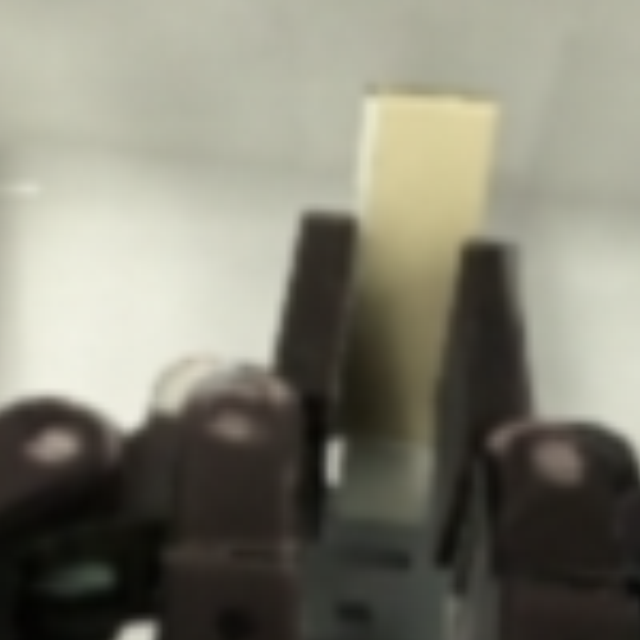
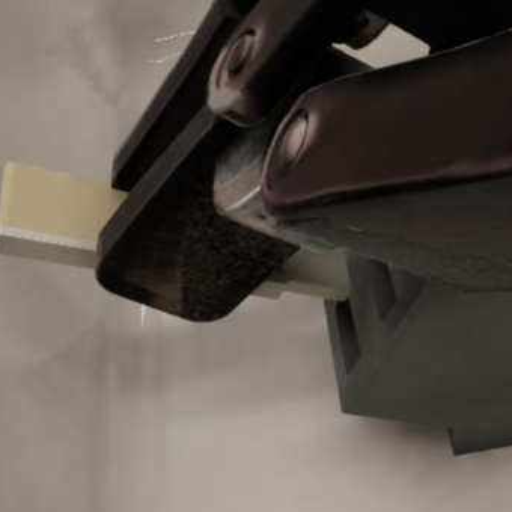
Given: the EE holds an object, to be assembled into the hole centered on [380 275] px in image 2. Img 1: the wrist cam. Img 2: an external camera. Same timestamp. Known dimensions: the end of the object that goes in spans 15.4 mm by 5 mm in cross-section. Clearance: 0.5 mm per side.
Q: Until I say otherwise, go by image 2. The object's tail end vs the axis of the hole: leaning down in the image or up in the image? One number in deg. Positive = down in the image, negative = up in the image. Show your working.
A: Leading end at [344, 268]
50 mm back along its center line: [39, 213]
If it were straight, that would be at [39, 209]
The difference has a component of 3.5 px down in the image
At about 6.76 px/mm, that's 3.5 / 6.76 = 0.5 mm
Its tail end leans asin(0.5 / 50) = 1° that way, so its leading end points up in the image
Answer: +1

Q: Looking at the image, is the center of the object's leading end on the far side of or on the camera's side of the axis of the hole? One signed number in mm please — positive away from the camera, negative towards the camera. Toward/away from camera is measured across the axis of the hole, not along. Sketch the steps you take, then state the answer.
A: Image 2: leading end at [344, 268], hole at [380, 275]
Image 1: leading end at [379, 516], hole at [347, 556]
Let g be the gap along the axis, d the offset away from image 2's camera, and s the offset downward in image 2
s ≈ 0.0 mm
In image 2 it looks 6.2 mm out along the axis: 0.92 g + 0.4 d = 6.2
In image 1 it looks 3.4 mm across the axis (right is positive): 0.66 d - 0.75 s = 3.4
Solving: g = 4.5 mm, d = 5.2 mm
Answer: +5.2

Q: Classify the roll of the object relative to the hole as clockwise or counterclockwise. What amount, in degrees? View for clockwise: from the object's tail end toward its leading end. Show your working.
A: Across its leading end, its midline runs from [339, 242] to [349, 296]
Matched to the hole, that would run from [338, 243] to [350, 294]
So it's rolled about 4° clockwise
Answer: clockwise, 4°

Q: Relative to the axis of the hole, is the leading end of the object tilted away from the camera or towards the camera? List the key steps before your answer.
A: If it were straight, the object would be seen about 69° from end-on
It's seen about 67° from end-on
Its tail end leans 69 - 67 = 2° towards the camera, so its leading end points away from the camera
Answer: away
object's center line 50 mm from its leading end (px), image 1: [425, 143]
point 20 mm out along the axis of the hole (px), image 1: [368, 419]
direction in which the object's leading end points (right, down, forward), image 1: [-0.05, 0.86, 0.51]
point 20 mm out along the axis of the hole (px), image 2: [265, 253]
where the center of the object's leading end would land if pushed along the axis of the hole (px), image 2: [368, 273]
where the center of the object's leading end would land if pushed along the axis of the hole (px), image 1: [374, 545]

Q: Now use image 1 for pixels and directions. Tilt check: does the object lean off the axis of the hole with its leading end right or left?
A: right

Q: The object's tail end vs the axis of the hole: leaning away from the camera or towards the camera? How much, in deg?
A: towards, 1°

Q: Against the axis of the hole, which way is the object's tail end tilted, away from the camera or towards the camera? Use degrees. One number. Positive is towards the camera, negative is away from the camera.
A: +1
